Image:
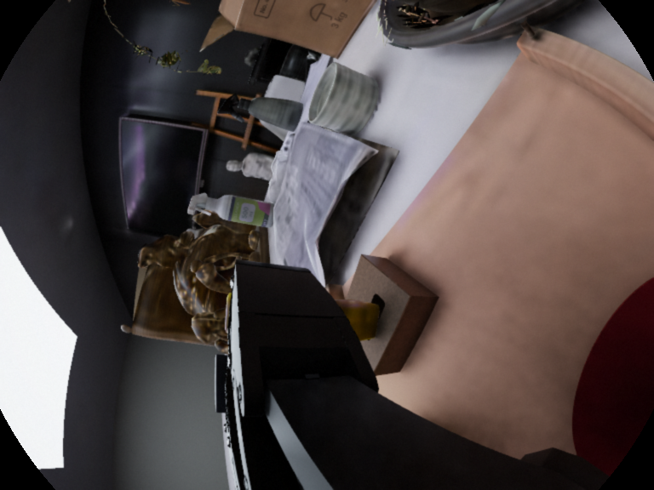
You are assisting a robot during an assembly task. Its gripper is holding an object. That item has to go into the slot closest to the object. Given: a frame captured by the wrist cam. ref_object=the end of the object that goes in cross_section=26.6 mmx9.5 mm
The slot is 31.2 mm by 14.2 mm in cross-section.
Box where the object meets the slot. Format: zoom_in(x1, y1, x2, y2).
zoom_in(320, 280, 420, 380)
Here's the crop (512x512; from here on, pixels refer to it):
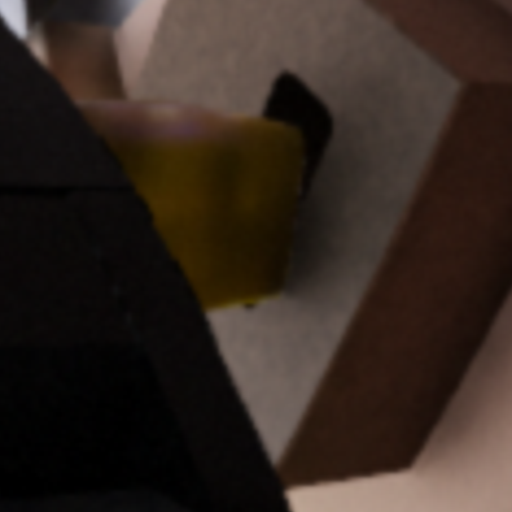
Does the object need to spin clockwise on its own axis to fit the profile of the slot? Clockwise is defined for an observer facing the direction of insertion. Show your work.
Across its leading end, its midline runs from [271, 293] to [294, 124]
Matched to the slot, that would run from [255, 279] to [312, 135]
So it's rolled about 22° anticlockwise
Answer: yes
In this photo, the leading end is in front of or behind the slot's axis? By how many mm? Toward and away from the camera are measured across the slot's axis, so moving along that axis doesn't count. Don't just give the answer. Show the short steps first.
Leading end at [283, 210], slot at [267, 192]
Gap along the axis ≈ 0.8 mm
Pushed straight in, it lands at [288, 210]
Its miss has a component of 21.4 px toward the viewer
Scale that way ≈ 4.61 px/mm
Offset = 21.4 / 4.61 = 4.6 mm
Answer: in front, 4.6 mm
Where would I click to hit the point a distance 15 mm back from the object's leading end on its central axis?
[178, 210]
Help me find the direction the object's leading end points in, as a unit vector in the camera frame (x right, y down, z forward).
[0.93, 0.13, 0.35]
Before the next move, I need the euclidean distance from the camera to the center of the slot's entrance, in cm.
16.9 cm
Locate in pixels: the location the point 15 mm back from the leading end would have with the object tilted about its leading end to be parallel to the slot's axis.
[181, 209]
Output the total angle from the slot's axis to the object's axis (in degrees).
3°
